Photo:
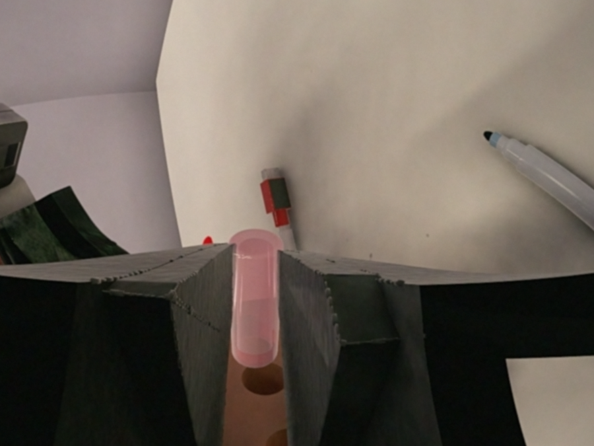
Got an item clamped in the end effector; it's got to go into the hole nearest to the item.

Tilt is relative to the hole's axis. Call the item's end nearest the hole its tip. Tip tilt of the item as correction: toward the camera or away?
As correction, the tip should be tilted 7° toward the camera.

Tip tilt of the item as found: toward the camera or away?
As found, the tip is tilted 7° away from the camera.

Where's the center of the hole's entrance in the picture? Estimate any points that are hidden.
(264, 377)

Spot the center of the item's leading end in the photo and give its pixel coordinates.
(254, 350)

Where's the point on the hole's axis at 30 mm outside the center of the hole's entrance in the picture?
(267, 304)

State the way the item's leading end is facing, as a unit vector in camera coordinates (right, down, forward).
[-0.03, 0.88, 0.48]

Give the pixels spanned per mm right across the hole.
3.1

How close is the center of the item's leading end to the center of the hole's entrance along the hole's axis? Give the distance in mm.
12.9 mm

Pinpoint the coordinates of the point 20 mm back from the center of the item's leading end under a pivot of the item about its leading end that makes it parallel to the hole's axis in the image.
(255, 296)

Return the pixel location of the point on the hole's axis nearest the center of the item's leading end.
(265, 350)

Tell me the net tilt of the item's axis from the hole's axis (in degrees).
7 degrees
